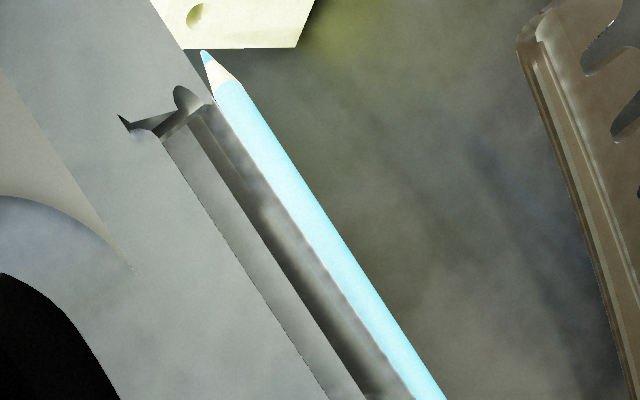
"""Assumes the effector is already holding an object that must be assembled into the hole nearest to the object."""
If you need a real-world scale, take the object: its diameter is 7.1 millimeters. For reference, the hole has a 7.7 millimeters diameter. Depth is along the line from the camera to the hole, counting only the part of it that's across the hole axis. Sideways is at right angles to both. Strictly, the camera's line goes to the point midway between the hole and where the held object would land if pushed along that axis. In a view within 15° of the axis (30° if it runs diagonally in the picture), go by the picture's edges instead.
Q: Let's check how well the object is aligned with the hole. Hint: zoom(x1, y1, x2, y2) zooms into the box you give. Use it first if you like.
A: zoom(120, 0, 310, 190)
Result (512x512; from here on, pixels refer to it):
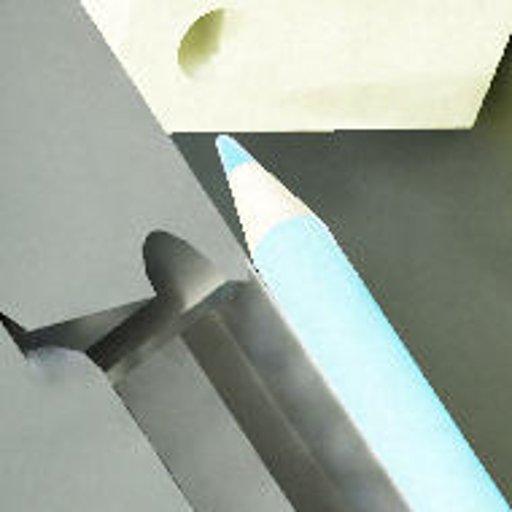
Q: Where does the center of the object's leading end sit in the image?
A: (221, 137)
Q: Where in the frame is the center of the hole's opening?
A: (214, 45)
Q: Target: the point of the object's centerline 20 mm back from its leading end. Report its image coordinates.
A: (317, 288)
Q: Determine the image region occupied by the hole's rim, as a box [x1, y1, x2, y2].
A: [177, 7, 250, 82]
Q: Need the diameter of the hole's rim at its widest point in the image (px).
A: 85 px
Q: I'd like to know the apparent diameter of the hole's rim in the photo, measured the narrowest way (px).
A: 61 px
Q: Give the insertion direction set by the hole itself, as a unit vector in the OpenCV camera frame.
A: [-0.60, -0.65, 0.47]
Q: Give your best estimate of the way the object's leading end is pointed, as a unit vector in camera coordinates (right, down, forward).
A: [-0.49, -0.74, 0.46]
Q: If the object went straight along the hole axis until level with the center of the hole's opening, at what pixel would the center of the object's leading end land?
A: (188, 102)
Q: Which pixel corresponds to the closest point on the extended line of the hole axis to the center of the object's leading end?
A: (248, 80)
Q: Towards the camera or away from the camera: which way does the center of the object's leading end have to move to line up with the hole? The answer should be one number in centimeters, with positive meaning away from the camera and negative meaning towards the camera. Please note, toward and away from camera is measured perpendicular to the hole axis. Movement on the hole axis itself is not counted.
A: -0.29
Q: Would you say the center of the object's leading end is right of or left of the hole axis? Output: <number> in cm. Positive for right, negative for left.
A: -0.54
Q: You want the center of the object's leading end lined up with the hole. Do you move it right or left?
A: right
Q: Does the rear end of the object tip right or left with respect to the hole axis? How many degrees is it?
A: left, 8°
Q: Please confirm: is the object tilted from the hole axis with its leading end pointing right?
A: yes
